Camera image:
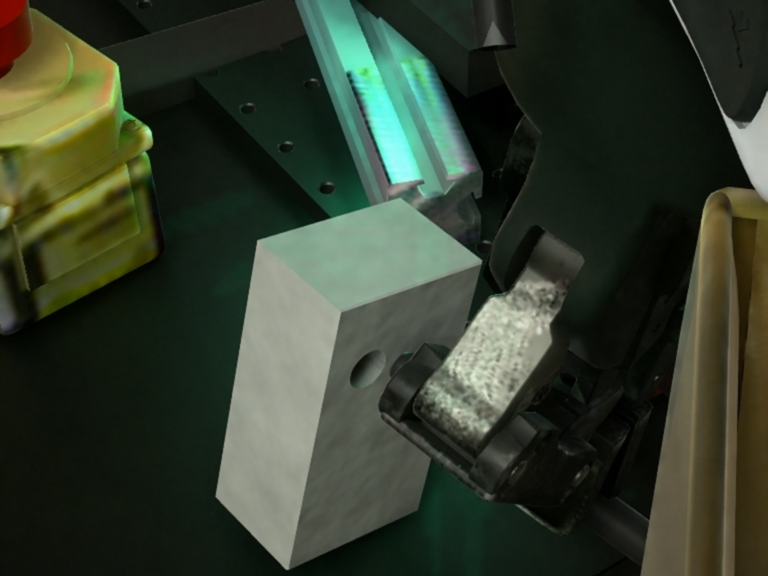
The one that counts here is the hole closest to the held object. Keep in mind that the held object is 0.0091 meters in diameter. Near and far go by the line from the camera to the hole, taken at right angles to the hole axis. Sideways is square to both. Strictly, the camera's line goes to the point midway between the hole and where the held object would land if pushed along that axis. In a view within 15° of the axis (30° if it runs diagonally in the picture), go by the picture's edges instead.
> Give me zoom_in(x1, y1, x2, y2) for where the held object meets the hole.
zoom_in(320, 260, 460, 400)
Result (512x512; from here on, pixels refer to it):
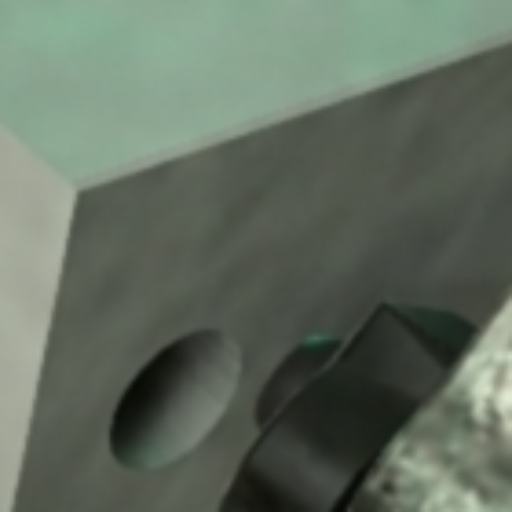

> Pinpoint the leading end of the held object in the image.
[288, 382]

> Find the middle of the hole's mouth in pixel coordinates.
[175, 400]

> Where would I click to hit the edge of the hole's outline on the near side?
[140, 370]

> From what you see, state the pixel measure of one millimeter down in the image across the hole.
15.5

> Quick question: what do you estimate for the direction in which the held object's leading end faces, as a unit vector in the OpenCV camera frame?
[-0.76, -0.54, 0.37]

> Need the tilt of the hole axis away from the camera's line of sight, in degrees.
57

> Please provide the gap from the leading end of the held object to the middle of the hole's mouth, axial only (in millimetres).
5.1

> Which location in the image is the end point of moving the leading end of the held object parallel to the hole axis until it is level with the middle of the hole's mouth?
[238, 338]

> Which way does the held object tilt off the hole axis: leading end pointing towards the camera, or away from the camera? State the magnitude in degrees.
12° towards

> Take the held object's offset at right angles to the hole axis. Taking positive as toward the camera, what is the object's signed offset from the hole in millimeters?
-0.9 mm

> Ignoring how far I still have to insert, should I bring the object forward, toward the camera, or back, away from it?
I should bring it forward.
